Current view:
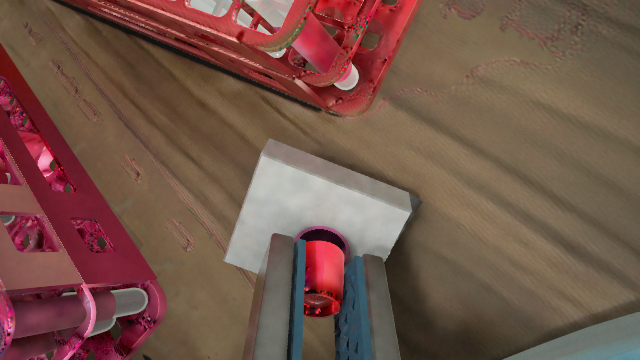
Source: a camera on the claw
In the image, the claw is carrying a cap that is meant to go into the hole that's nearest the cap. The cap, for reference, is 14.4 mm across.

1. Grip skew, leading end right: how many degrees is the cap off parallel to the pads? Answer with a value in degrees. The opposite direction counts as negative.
0

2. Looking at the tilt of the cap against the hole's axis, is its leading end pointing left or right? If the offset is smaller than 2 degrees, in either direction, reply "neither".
left

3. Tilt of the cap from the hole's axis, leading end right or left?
left

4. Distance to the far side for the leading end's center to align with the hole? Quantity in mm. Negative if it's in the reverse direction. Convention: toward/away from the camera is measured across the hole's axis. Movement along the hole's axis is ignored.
7.4

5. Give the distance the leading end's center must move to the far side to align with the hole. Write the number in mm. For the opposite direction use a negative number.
7.4

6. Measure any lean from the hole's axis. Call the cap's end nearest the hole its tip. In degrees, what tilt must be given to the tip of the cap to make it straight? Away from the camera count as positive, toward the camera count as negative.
+21°

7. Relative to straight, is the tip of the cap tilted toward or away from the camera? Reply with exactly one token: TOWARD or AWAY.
TOWARD
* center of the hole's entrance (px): (320, 251)
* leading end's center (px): (319, 255)
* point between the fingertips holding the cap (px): (318, 269)
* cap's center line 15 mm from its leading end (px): (316, 302)
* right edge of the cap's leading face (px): (344, 257)
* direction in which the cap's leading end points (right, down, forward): [0.05, -0.71, 0.70]
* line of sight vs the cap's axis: 55 degrees
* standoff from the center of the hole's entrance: 13.4 mm
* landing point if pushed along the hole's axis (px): (322, 231)
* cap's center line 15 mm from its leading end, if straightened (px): (313, 287)
